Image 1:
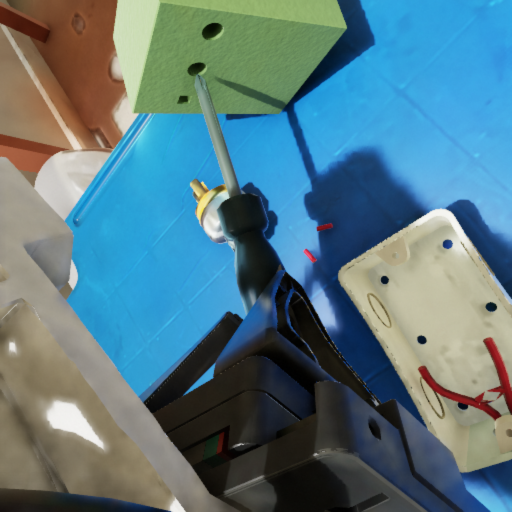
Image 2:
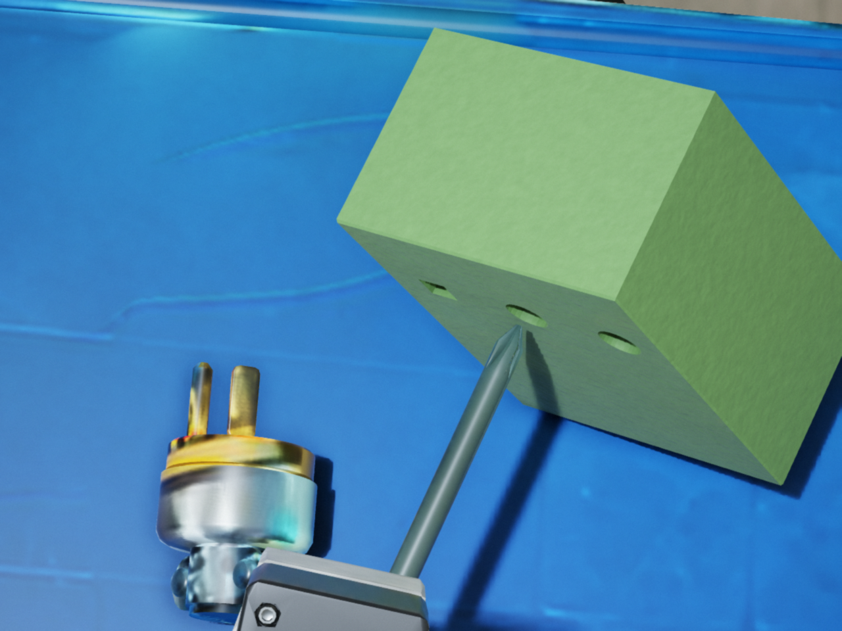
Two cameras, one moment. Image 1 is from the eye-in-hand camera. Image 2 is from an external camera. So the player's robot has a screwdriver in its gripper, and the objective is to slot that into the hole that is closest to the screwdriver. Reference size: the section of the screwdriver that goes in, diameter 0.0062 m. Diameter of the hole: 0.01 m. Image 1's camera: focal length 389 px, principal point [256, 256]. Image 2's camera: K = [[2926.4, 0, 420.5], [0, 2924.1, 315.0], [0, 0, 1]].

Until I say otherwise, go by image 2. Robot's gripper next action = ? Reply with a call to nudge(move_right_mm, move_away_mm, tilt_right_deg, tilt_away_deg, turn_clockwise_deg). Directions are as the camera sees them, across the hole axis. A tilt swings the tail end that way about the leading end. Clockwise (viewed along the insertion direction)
nudge(0.6, 0.1, -1, 0, 0)
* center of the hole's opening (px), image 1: [197, 69]
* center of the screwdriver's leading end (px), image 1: [197, 74]
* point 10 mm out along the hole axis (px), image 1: [202, 87]
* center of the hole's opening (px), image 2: [526, 315]
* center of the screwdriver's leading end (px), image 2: [519, 325]
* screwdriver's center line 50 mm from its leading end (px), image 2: [422, 535]
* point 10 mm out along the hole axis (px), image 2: [506, 356]
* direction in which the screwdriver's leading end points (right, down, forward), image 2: [0.41, -0.88, 0.23]
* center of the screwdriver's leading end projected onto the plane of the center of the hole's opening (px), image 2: [524, 314]
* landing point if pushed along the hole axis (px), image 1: [196, 70]

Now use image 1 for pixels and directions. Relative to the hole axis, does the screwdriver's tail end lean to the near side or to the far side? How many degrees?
0°
